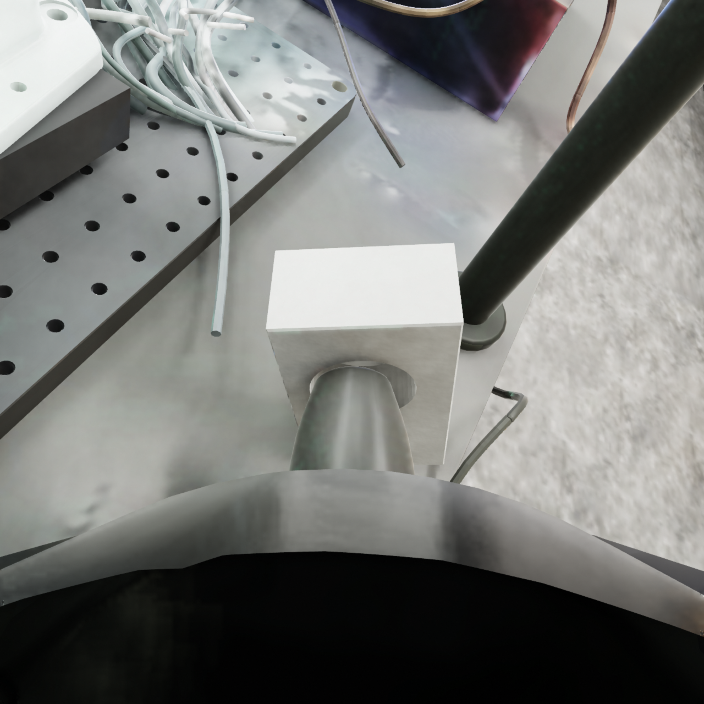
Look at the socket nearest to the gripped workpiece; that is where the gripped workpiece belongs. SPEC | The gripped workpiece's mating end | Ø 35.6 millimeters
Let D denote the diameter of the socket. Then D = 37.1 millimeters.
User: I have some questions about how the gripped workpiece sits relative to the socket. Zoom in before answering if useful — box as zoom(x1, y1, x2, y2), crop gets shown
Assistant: zoom(260, 280, 500, 520)
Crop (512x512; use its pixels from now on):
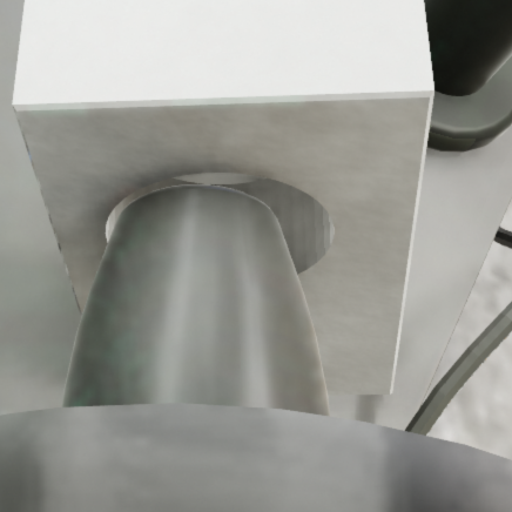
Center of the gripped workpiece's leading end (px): (197, 218)
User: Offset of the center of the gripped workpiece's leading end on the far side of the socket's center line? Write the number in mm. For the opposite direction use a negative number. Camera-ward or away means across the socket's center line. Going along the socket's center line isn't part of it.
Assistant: -9
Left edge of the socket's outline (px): (105, 234)
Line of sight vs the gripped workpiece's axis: 62°
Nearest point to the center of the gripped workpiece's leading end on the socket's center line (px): (219, 248)
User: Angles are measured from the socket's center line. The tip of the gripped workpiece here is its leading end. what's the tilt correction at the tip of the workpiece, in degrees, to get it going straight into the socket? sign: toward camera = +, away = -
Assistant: -3°
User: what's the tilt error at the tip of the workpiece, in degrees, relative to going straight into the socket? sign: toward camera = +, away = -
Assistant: +3°
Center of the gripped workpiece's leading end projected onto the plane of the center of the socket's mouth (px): (197, 205)
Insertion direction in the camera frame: [0.01, -0.82, 0.57]
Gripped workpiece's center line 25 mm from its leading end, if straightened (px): (195, 366)
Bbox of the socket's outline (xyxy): [105, 172, 333, 289]
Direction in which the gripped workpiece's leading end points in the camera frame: [0.01, -0.85, 0.52]
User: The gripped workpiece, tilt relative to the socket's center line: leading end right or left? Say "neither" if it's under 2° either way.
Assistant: neither
